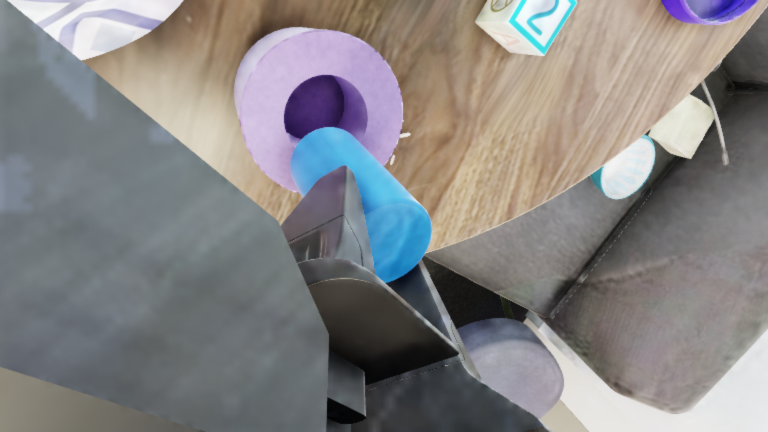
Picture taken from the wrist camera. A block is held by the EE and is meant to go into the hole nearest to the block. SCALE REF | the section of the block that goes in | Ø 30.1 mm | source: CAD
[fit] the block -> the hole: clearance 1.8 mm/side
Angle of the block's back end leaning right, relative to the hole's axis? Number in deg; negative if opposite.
4

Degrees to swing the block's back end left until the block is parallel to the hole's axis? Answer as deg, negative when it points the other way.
4

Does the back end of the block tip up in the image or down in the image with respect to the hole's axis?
Down

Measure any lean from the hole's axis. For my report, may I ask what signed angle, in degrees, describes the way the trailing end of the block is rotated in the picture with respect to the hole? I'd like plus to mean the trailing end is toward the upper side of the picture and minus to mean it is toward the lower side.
-8°

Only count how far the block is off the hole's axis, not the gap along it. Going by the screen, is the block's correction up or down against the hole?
The correction is up on the screen.

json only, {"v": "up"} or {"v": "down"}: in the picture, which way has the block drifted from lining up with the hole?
{"v": "down"}
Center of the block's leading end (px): (326, 162)
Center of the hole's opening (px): (327, 119)
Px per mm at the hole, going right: 2.5
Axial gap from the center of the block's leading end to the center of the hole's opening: 4.4 mm
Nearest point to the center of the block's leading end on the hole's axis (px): (329, 122)
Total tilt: 9°
